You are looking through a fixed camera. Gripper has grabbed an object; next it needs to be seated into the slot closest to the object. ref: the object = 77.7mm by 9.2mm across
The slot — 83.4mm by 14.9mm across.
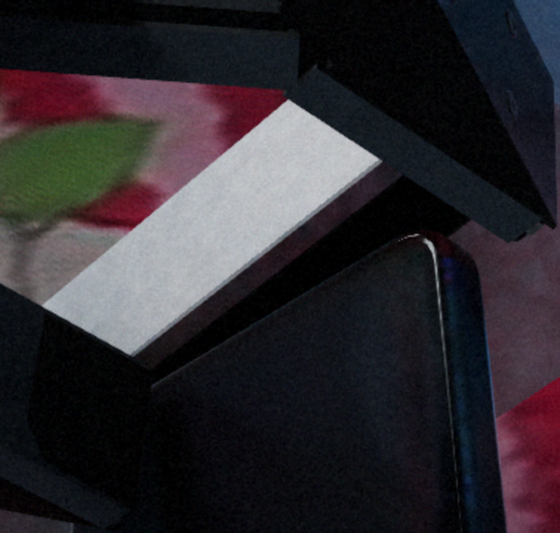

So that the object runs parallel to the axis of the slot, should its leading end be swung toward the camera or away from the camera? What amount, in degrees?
Toward, 2°
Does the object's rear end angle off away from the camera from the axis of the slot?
No
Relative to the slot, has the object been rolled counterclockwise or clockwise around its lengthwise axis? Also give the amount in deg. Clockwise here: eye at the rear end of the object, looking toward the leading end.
Clockwise, 7°
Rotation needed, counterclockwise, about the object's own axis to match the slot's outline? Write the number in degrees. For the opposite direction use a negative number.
7
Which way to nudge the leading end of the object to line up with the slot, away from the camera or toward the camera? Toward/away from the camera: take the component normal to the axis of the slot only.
Away
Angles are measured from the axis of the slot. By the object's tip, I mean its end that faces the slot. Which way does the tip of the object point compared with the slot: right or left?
Right
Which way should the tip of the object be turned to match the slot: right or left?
Left
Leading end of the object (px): [265, 334]
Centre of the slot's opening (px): [292, 309]
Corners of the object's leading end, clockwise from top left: [89, 417], [419, 218], [456, 243], [128, 437]
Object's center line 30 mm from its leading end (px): [270, 504]
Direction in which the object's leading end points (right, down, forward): [-0.07, -0.79, 0.62]
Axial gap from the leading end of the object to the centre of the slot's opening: 5 mm
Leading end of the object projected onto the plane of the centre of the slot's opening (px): [262, 306]
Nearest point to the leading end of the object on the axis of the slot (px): [295, 337]
